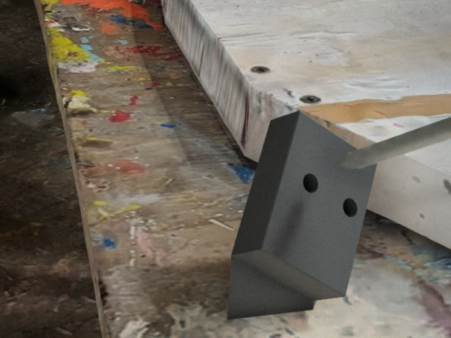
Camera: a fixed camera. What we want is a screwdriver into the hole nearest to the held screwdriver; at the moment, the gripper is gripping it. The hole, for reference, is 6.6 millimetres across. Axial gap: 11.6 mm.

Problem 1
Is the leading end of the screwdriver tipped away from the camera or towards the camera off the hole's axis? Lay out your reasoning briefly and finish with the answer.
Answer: If it were straight, the screwdriver would be seen about 44° from end-on
It's seen about 41° from end-on
Its rear end leans 44 - 41 = 3° towards the camera, so its leading end points away from the camera
So: away
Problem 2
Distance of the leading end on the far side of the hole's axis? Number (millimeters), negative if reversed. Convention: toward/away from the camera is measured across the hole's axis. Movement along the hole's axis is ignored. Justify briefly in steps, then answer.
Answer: Leading end at (336, 166), hole at (310, 183)
Gap along the axis ≈ 11.6 mm
Pushed straight in, it lands at (313, 172)
Its miss has a component of 5.1 px away from the camera
Scale that way ≈ 2.22 px/mm
Offset = 5.1 / 2.22 = 2.3 mm
So: +2.3
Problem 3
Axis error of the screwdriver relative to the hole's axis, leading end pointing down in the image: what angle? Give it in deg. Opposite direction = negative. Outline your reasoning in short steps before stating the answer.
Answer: Leading end at (336, 166)
30 mm back along its center line: (398, 145)
If it were straight, that would be at (404, 148)
The difference has a component of 4.3 px up in the image
At about 3.32 px/mm, that's 4.3 / 3.32 = 1.3 mm
Its rear end leans asin(1.3 / 30) = 2° that way, so its leading end points down in the image
So: +2
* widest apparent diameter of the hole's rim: 20 px
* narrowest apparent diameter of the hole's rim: 15 px
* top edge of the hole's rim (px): (308, 173)
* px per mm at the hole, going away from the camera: 2.2
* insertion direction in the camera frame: [-0.60, 0.18, 0.78]
